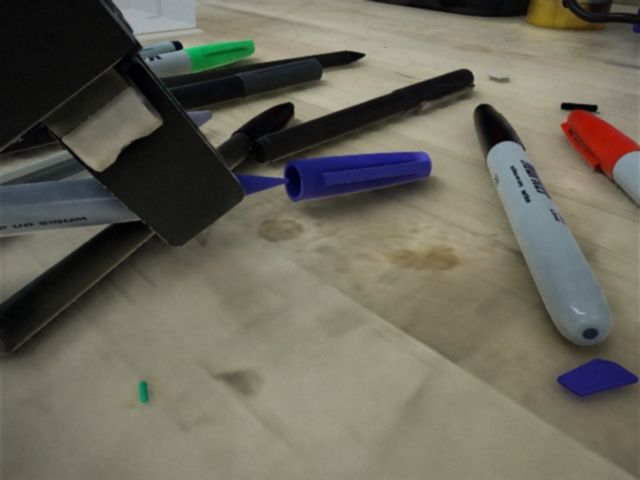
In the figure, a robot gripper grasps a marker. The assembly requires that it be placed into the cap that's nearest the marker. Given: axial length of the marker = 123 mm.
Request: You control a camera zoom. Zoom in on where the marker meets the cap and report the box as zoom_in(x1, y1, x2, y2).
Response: zoom_in(240, 130, 360, 250)
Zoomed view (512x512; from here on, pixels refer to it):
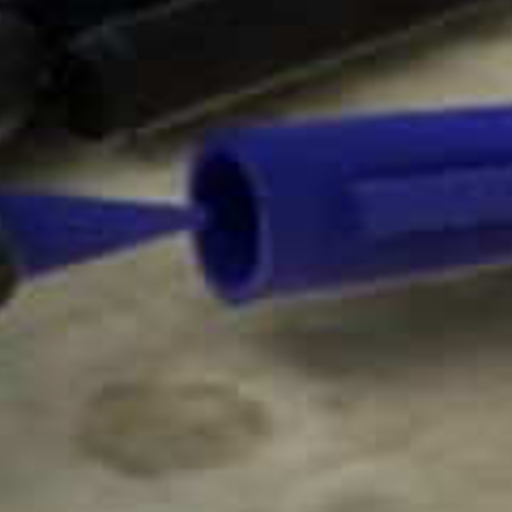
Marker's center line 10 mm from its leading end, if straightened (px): (60,234)
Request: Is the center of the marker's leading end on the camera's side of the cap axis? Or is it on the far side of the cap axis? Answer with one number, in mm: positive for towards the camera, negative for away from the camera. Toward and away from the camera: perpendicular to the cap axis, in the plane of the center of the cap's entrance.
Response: 6
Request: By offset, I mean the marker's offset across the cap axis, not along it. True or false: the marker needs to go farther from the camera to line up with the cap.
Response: True
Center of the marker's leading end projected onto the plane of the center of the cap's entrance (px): (270,208)
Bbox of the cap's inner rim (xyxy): [194, 148, 260, 289]
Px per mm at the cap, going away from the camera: 6.8
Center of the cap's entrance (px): (226,219)
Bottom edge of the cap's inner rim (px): (236,290)
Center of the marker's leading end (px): (207,216)
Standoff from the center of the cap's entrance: 5 mm
